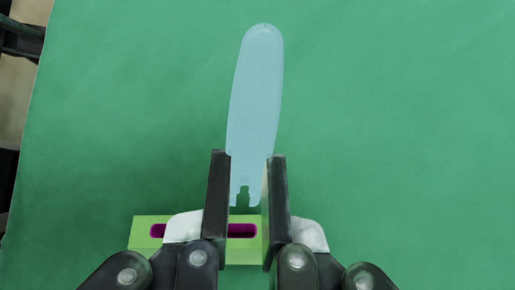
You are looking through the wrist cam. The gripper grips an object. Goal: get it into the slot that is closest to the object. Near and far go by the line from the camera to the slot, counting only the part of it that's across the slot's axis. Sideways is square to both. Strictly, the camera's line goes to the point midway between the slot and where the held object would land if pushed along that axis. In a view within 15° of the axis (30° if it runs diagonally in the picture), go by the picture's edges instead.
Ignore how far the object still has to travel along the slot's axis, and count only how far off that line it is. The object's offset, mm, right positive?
8.1 mm
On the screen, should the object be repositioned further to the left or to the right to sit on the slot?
It should be repositioned further to the left.
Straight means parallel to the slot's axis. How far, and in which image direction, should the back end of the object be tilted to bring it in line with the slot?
9° to the left
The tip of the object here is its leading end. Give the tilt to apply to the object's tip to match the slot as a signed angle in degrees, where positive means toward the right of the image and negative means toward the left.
+9°
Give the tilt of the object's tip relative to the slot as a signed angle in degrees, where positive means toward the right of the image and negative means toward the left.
-9°
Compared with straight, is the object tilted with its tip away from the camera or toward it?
It's tilted with its tip away from the camera.
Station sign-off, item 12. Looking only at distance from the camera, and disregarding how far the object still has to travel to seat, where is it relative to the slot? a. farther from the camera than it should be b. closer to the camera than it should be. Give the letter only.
a
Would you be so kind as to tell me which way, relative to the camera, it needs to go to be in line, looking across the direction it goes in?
Toward the camera
